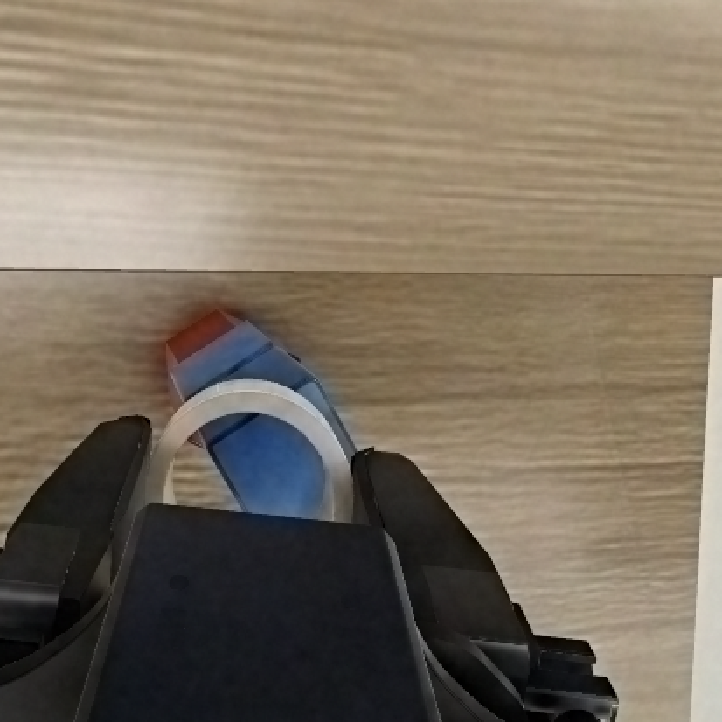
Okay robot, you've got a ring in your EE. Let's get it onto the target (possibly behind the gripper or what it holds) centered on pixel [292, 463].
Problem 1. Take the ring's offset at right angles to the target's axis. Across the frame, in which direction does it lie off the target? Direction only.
left

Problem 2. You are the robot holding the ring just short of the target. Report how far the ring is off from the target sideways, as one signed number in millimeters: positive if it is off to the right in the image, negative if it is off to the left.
-11.6 mm

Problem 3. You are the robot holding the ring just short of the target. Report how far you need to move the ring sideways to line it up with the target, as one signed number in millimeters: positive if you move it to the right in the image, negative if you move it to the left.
+11.6 mm

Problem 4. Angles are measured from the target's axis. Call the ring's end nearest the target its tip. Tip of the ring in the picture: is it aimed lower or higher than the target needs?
lower

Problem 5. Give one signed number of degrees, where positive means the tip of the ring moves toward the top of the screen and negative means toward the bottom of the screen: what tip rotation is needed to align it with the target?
7.5

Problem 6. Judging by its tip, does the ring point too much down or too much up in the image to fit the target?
down

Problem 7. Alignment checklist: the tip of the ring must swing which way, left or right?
left
